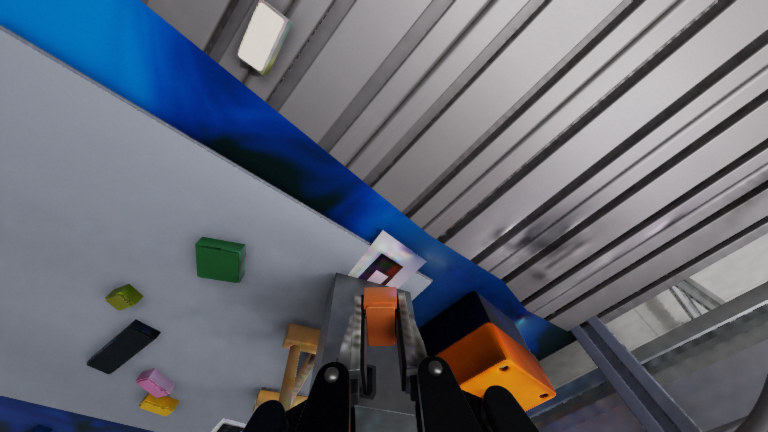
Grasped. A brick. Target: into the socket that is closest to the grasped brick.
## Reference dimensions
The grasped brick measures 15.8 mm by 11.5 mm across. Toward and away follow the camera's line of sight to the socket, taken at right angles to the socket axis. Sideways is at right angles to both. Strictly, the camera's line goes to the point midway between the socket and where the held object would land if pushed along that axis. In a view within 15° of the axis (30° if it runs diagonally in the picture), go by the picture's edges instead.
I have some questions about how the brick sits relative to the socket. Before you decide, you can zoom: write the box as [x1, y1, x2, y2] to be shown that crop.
[320, 260, 480, 420]
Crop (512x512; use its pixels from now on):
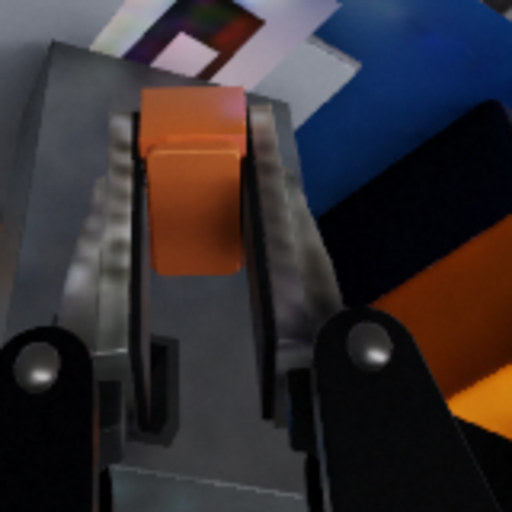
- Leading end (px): (197, 248)
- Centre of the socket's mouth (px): (114, 379)
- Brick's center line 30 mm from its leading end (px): (192, 124)
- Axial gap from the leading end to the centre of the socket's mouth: 36.9 mm
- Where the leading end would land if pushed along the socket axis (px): (125, 372)
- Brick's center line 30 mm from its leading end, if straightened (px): (269, 124)

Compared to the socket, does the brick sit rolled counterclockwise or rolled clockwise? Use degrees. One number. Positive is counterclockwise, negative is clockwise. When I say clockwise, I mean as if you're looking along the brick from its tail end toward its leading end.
-1

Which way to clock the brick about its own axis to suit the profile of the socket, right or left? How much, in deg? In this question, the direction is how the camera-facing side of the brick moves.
Right, 1°

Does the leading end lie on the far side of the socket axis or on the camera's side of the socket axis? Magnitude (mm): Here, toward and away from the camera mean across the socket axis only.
Far side, 2.2 mm

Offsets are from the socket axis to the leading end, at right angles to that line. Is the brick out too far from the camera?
Yes

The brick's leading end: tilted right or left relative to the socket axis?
Right

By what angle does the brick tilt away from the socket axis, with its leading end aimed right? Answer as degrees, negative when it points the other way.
19

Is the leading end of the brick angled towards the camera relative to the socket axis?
No

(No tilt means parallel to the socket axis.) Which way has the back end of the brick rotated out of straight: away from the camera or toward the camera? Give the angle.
Toward the camera, 13°

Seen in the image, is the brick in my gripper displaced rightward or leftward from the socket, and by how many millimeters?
Rightward, 1.0 mm

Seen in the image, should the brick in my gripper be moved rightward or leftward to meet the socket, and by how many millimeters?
Leftward, 1.0 mm
